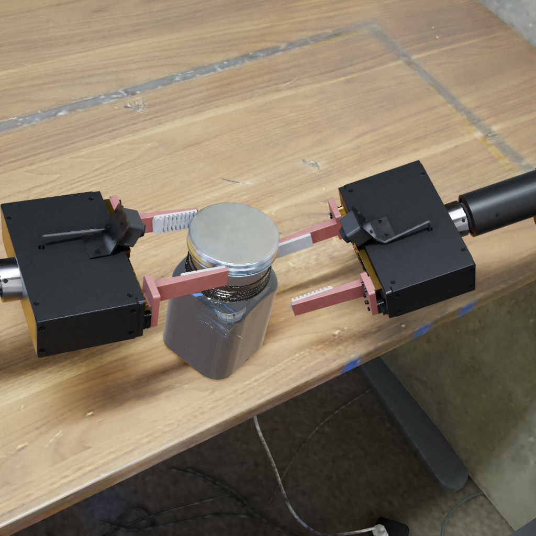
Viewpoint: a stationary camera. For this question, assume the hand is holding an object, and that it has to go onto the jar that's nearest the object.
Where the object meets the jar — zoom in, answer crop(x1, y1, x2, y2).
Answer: crop(170, 190, 320, 340)
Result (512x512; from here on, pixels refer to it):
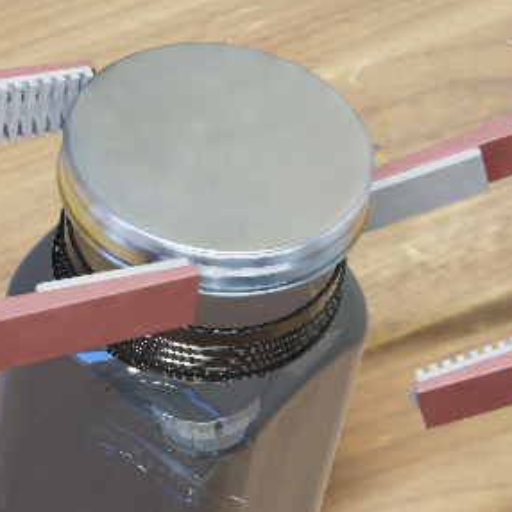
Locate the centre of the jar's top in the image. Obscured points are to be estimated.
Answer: (207, 223)
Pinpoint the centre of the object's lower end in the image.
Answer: (211, 187)
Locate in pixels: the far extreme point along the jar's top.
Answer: (228, 124)
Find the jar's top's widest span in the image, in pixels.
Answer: 284 px
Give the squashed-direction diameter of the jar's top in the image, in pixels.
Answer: 207 px
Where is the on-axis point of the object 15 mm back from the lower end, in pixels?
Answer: (217, 146)
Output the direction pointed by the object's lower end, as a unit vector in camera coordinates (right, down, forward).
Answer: [-0.14, 0.70, 0.70]
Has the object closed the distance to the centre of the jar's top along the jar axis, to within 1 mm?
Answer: no
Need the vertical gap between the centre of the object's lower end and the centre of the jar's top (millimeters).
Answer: 13.8 mm
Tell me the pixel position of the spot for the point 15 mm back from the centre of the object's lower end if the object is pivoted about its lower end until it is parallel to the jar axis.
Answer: (219, 149)
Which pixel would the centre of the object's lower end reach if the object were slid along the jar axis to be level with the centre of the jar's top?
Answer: (203, 221)
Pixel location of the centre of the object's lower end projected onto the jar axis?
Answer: (214, 188)
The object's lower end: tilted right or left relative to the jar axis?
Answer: right
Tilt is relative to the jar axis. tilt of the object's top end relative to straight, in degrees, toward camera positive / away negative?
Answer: -3°
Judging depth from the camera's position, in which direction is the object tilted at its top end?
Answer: Away from the camera's position
